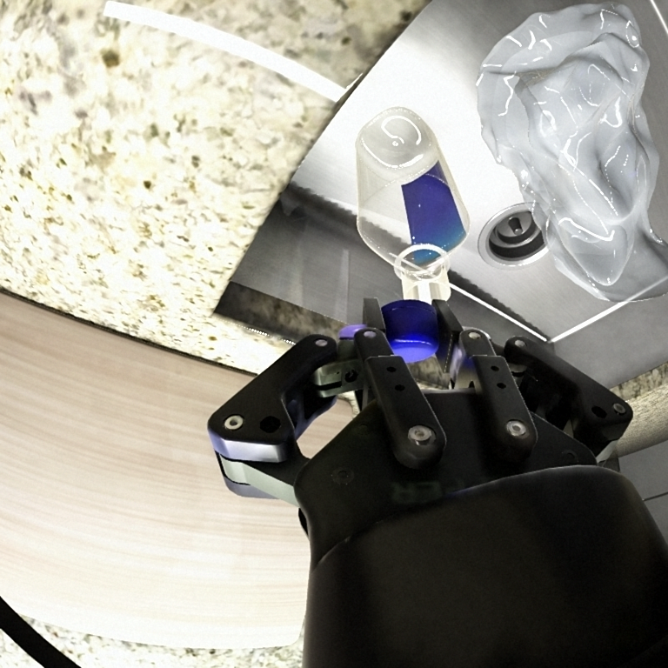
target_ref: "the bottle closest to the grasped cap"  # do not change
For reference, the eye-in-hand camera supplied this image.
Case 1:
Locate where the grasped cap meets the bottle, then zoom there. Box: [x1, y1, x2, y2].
[330, 200, 500, 370]
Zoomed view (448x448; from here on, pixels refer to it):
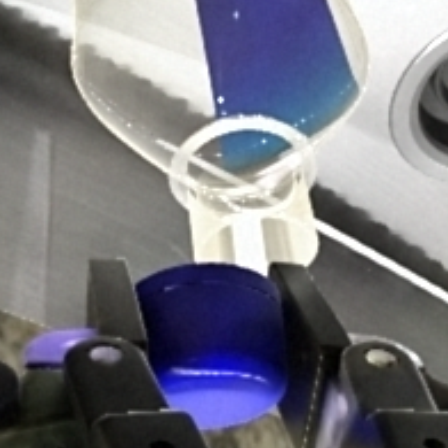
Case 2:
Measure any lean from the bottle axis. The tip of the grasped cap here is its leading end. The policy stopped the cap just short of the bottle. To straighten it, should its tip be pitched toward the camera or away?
Its tip should be pitched away from the camera.
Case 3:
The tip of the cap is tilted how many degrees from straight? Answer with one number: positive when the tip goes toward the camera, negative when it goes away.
+4°
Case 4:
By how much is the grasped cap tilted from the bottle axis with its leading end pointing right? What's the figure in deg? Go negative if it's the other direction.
0
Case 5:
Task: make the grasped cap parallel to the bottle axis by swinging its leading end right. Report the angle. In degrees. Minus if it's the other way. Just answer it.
0
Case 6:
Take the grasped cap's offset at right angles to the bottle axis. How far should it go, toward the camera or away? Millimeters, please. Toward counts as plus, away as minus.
-6 mm
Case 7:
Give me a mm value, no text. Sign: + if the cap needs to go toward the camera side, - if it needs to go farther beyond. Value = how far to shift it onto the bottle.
-6
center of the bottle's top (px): (256, 251)
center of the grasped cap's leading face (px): (200, 304)
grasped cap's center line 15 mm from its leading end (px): (206, 378)
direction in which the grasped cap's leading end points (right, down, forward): [0.02, -0.89, 0.45]
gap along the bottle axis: 15 mm
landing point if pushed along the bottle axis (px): (193, 239)
